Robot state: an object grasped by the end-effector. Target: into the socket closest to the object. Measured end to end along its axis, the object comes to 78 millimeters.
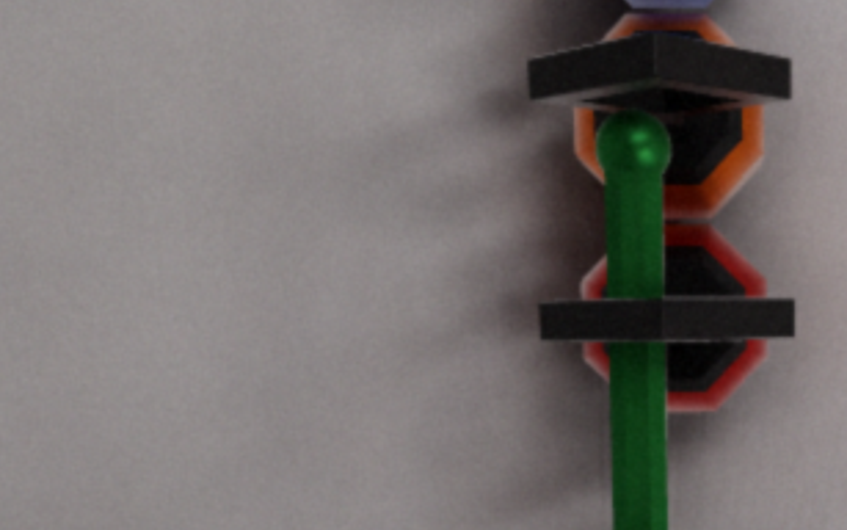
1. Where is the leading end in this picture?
(632, 109)

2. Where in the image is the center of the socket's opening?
(661, 100)

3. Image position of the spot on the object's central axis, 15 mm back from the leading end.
(636, 324)

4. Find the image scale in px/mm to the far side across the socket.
2.2

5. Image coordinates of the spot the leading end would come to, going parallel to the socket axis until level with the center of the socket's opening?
(631, 93)

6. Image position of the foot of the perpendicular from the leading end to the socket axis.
(661, 115)

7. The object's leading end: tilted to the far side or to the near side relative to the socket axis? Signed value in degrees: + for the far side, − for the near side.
0
